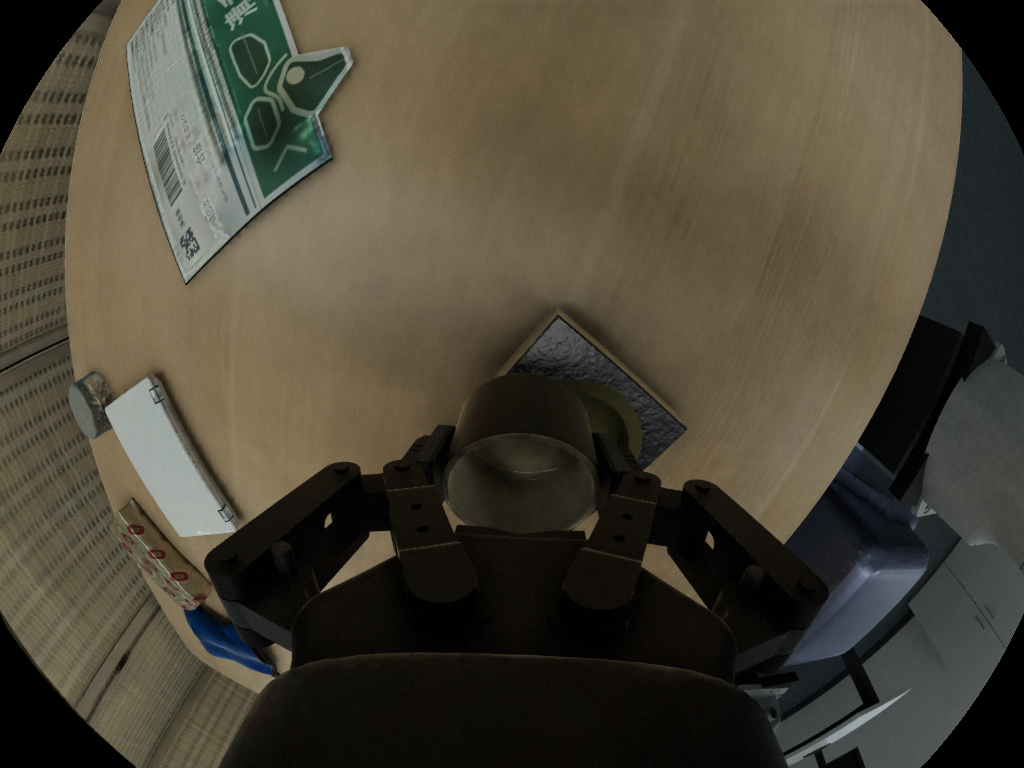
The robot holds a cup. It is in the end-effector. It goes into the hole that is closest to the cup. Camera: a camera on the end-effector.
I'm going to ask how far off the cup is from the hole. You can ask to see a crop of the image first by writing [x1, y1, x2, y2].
[340, 270, 680, 610]
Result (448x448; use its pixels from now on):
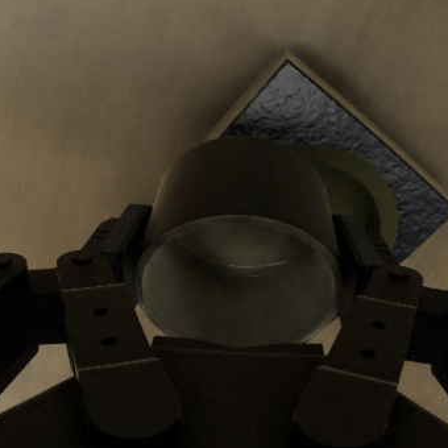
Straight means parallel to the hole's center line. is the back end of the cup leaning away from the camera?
yes
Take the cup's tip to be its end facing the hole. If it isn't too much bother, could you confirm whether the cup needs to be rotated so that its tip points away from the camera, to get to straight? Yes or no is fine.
Yes
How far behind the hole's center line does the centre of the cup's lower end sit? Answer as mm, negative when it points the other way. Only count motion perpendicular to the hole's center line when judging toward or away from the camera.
-22.8
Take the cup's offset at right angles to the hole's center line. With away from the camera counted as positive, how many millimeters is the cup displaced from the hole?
-22.8 mm
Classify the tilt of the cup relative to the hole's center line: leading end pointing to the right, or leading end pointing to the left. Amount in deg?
1 degree right
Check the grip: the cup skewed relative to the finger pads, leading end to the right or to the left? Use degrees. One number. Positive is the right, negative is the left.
0
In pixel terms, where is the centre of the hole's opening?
(304, 234)
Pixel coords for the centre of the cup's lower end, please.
(242, 207)
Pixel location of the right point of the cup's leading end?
(327, 202)
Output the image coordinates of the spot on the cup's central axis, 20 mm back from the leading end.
(240, 249)
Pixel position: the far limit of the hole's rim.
(306, 294)
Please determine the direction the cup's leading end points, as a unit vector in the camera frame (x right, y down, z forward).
[0.05, -0.53, 0.85]
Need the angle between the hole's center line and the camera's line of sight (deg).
33
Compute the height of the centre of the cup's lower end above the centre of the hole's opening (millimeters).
17.1
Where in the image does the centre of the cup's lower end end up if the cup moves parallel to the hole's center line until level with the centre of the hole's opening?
(243, 184)
